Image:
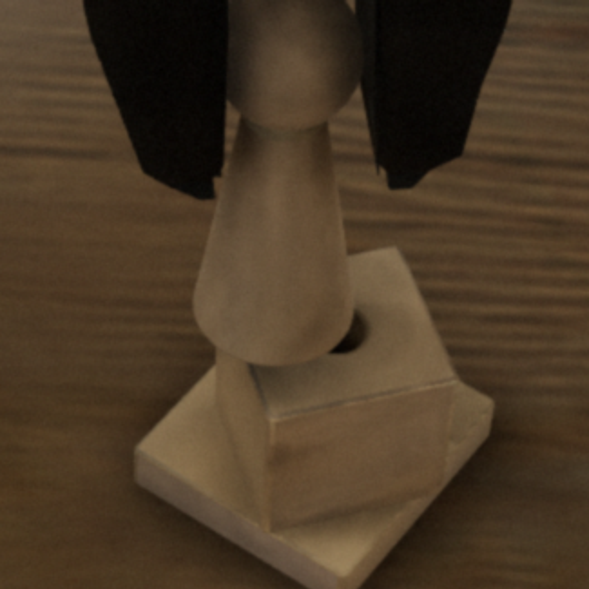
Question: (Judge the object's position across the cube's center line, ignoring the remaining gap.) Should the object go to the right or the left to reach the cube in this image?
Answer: The right
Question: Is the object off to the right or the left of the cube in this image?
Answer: The left
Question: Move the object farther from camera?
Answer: Yes
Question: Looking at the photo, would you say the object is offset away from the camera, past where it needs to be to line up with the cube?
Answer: No
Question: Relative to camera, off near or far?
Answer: Near
